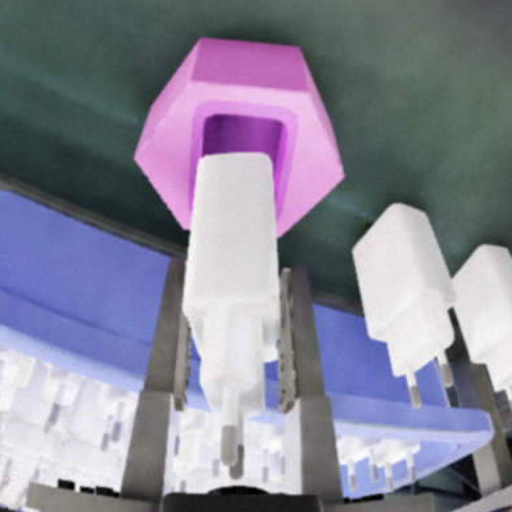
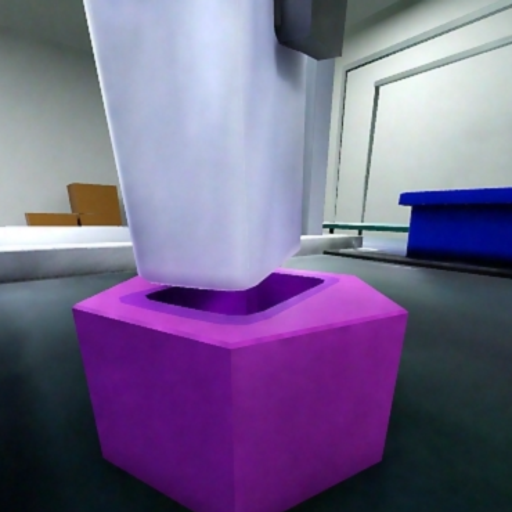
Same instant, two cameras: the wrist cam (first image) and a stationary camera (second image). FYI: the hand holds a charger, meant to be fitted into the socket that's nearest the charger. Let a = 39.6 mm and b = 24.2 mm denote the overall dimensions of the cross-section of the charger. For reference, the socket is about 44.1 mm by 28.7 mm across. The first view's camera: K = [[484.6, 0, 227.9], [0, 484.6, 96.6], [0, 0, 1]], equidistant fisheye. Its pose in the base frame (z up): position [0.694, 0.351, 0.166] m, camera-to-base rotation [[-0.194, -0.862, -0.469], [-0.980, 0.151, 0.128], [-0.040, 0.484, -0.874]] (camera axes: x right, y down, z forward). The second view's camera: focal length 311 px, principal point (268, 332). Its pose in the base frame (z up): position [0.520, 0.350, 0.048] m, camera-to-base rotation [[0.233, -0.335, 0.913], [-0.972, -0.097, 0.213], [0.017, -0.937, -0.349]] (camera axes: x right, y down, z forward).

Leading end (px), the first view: (238, 193)
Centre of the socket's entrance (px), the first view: (240, 169)
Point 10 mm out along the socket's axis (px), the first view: (239, 187)
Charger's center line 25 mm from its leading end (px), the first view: (237, 251)
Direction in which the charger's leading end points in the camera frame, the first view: [0.03, -0.57, 0.82]
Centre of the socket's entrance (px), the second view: (246, 286)
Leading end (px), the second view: (233, 263)
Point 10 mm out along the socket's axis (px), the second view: (246, 245)
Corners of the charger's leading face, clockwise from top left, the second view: (128, 283), (224, 245), (305, 249), (249, 296)
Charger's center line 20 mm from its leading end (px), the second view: (226, 163)
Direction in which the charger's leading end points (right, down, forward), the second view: [0.01, 0.90, 0.44]
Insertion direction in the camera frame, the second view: [-0.02, 0.94, 0.35]
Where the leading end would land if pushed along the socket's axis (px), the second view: (233, 291)
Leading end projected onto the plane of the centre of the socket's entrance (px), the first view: (238, 182)

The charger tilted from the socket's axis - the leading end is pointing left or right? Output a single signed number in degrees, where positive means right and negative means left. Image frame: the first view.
-1

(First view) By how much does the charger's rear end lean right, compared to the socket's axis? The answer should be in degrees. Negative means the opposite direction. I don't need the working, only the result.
+1

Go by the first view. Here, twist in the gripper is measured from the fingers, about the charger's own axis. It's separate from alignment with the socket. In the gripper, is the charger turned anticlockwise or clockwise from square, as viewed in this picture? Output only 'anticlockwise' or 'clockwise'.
anticlockwise

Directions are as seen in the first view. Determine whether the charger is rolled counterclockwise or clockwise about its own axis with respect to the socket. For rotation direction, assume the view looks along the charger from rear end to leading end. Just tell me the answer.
Counterclockwise

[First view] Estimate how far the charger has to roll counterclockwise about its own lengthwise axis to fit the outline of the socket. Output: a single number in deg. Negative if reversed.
-11

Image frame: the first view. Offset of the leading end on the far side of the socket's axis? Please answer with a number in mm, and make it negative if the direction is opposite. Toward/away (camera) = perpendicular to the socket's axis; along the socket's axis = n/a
+5.7

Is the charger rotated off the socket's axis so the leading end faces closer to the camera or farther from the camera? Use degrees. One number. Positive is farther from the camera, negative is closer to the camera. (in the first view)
-6

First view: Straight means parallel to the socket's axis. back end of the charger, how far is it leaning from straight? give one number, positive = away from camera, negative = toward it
+6°

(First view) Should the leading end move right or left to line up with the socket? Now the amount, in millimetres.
0.3 mm right
